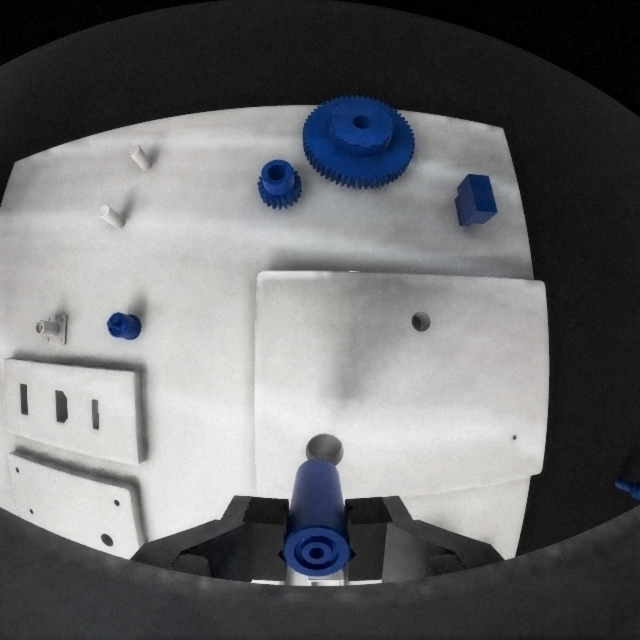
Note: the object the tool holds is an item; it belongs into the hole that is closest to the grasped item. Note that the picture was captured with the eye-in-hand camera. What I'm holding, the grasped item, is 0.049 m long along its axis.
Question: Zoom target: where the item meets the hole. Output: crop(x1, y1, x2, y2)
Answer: crop(200, 440, 380, 620)
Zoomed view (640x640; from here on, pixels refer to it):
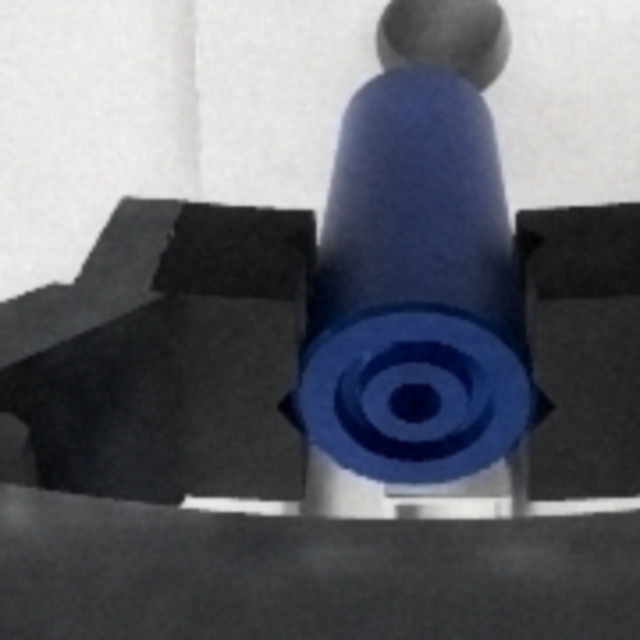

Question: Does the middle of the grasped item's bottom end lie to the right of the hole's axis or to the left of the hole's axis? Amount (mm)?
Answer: left, 3.5 mm

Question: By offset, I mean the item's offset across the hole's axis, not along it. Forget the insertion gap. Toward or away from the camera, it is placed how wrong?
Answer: Too far away from the camera

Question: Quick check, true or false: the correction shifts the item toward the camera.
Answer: True

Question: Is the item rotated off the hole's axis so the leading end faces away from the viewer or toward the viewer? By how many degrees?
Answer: toward, 1°

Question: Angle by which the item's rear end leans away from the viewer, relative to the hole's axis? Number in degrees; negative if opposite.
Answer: 1

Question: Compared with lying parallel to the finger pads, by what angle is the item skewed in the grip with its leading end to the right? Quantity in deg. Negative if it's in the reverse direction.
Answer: 1

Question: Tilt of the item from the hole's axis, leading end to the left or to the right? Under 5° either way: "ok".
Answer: ok
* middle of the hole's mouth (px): (443, 41)
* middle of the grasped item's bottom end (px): (417, 134)
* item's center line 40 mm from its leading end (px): (415, 333)
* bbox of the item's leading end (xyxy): [340, 64, 495, 201]
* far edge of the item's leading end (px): (420, 202)
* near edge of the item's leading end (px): (414, 63)
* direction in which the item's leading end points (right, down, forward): [0.00, 0.09, 1.00]
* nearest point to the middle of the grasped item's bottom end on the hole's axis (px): (449, 111)
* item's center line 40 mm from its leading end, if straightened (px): (419, 323)
